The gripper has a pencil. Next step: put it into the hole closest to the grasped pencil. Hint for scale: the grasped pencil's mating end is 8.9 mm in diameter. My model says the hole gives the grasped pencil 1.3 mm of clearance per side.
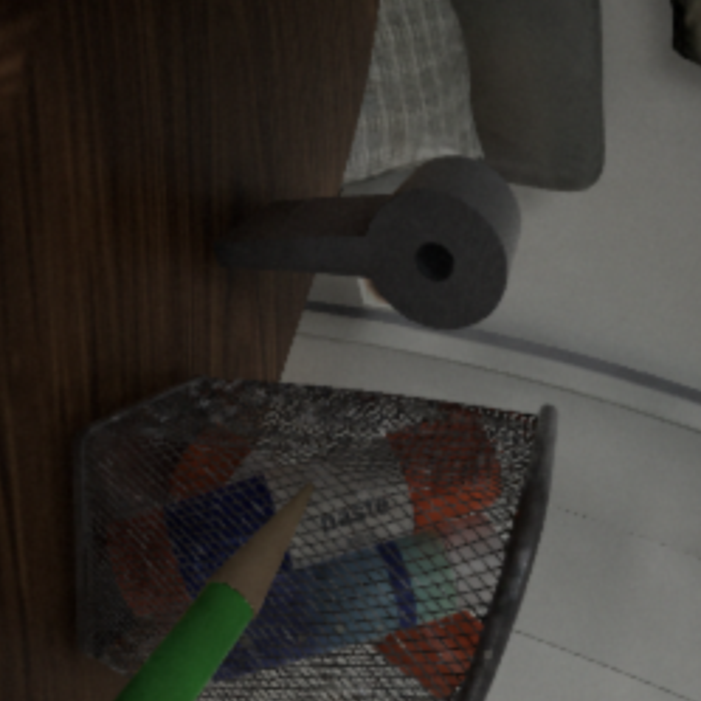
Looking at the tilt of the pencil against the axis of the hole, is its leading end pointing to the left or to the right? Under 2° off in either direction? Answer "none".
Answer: right

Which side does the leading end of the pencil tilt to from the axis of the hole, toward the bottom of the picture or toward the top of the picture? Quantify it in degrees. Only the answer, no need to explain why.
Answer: up, 12°

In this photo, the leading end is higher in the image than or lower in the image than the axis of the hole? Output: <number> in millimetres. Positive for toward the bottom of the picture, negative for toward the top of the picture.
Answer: -2.0
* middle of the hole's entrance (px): (434, 262)
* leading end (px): (311, 485)
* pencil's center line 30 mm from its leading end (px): (210, 626)
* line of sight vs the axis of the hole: 22°
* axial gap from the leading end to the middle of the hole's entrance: 114.4 mm
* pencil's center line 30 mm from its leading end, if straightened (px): (229, 610)
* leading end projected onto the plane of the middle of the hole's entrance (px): (443, 259)
